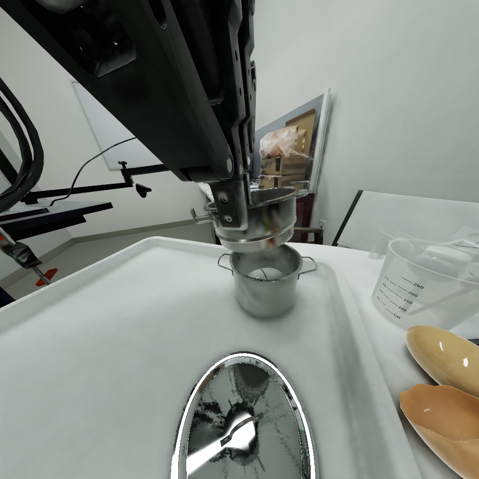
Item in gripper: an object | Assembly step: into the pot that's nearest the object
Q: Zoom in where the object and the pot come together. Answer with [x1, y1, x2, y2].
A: [170, 180, 360, 370]
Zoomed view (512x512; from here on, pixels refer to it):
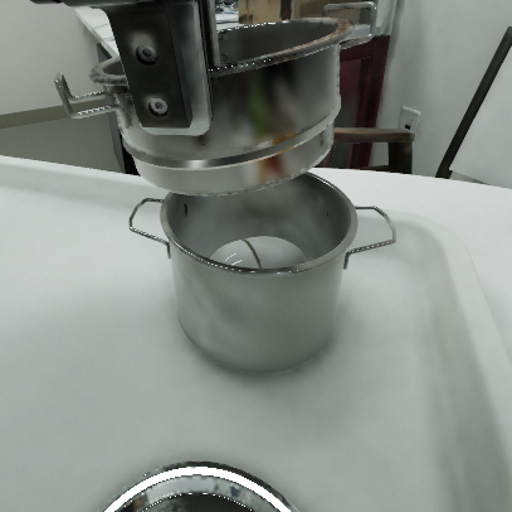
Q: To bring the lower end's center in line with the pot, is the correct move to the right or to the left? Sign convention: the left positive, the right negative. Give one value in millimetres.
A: -10.8
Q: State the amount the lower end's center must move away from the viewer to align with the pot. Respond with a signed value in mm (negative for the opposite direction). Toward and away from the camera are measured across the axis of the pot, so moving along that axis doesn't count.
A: 14.1
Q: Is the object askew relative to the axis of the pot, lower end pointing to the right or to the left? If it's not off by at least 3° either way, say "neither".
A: right
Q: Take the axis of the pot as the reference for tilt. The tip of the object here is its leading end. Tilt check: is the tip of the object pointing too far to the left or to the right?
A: right
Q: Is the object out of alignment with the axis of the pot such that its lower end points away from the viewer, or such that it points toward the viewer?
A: toward
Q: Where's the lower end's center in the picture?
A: (231, 150)
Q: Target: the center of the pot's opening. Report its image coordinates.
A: (254, 205)
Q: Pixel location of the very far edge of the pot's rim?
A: (253, 163)
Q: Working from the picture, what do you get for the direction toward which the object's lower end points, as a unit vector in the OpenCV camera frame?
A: [0.19, 0.90, 0.40]
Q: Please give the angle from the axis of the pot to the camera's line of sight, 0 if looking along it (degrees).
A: 56.1°
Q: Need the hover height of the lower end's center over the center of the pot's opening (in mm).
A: 37.5 mm
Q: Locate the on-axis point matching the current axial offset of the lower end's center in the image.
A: (256, 137)
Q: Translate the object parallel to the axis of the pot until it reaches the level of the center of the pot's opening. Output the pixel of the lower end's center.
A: (232, 221)
